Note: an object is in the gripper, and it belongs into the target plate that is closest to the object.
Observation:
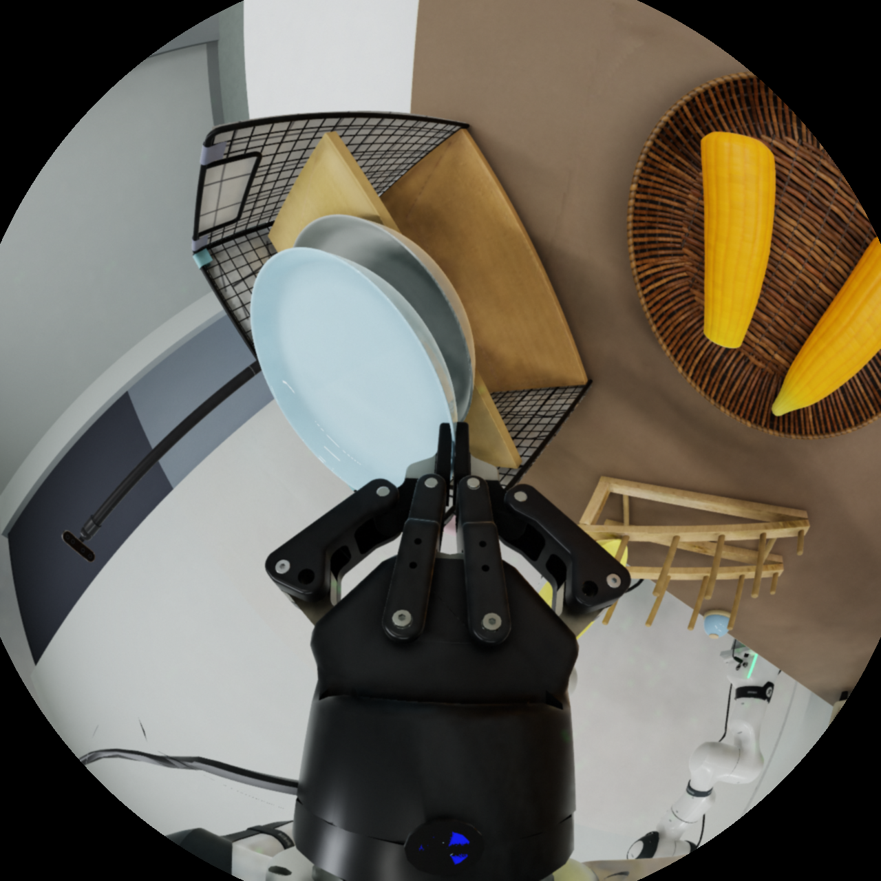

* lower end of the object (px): [354, 378]
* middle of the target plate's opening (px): [363, 339]
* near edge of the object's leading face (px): [432, 332]
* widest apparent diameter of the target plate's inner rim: 248 px
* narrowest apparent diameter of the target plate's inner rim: 138 px
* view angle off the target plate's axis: 60°
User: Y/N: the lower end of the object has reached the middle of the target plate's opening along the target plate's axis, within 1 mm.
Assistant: no
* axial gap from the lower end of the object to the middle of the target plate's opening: 27.5 mm
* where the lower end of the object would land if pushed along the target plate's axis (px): [382, 356]
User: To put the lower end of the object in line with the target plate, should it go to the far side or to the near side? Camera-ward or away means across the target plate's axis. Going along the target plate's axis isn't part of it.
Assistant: far side
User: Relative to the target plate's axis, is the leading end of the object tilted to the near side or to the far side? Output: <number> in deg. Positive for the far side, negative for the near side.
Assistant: 7
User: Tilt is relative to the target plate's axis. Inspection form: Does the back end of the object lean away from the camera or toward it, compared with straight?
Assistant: The back end leans 7° toward the camera.
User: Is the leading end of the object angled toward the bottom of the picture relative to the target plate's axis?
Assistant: yes
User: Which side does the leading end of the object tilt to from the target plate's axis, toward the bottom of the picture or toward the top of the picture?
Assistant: down
